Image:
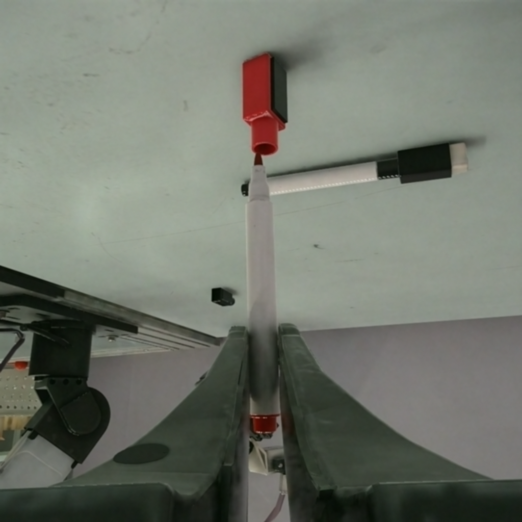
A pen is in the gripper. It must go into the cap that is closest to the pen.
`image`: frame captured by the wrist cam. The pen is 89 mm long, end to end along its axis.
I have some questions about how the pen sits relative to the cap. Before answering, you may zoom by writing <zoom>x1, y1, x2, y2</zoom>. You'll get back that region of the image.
<zoom>210, 130, 320, 240</zoom>
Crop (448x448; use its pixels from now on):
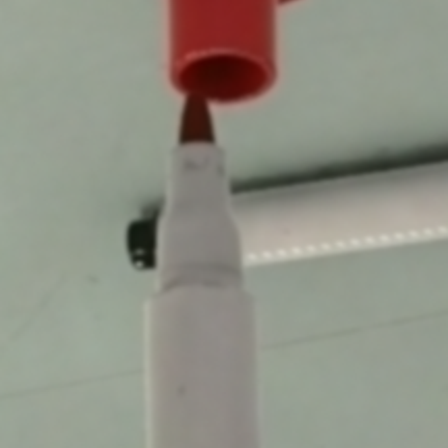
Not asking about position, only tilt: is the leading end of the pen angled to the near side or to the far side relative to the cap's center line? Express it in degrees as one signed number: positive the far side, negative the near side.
-5
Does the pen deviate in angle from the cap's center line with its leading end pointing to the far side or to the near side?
Near side
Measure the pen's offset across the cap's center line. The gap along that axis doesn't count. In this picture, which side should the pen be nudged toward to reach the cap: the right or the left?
It should be nudged toward the right.
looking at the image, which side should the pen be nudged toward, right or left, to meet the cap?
right
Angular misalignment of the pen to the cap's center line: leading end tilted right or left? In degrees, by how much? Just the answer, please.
Left, 1 deg
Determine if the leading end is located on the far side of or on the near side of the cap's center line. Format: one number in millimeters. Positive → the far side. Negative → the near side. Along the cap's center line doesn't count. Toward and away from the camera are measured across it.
-1.8
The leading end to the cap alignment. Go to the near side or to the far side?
Far side
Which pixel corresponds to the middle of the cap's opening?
[223, 78]
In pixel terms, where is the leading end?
[195, 95]
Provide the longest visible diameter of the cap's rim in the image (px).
88 px
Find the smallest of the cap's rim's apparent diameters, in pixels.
46 px
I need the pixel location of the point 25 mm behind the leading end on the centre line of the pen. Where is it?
[203, 384]
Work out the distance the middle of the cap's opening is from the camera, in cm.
17.1 cm
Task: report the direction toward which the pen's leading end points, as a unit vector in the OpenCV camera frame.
[-0.03, -0.97, 0.22]
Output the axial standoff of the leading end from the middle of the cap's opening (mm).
2.7 mm
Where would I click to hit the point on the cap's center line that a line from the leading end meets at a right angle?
[223, 106]
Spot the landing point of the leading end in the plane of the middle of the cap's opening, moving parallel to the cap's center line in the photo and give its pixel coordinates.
[195, 66]
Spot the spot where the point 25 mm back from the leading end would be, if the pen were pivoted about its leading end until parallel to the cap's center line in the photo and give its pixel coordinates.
[198, 374]
